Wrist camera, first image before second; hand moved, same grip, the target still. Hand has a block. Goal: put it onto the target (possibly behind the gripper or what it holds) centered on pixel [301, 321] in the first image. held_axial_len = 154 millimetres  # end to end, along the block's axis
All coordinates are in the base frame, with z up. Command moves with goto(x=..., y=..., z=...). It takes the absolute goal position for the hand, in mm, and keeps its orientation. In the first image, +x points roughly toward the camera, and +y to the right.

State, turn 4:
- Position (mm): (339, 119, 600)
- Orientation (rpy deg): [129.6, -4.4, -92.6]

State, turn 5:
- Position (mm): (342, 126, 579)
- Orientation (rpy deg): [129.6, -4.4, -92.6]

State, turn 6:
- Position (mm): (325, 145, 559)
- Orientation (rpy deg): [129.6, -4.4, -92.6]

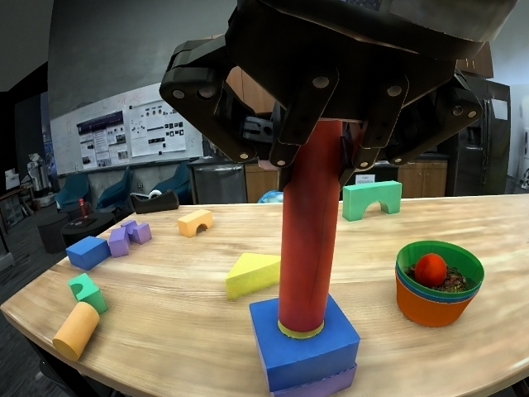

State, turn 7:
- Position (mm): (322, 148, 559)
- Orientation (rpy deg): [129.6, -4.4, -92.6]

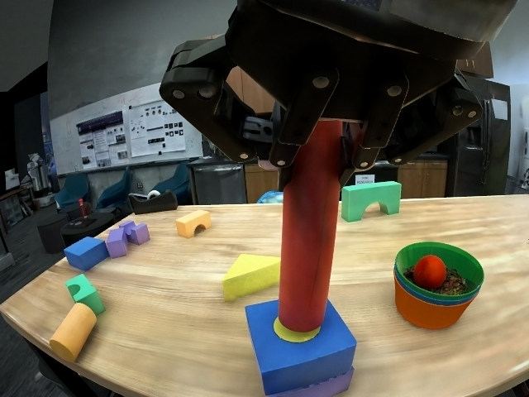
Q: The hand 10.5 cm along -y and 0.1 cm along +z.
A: goto(x=322, y=43, z=560)

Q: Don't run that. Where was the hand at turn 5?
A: (342, 126, 579)

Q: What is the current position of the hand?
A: (322, 148, 559)
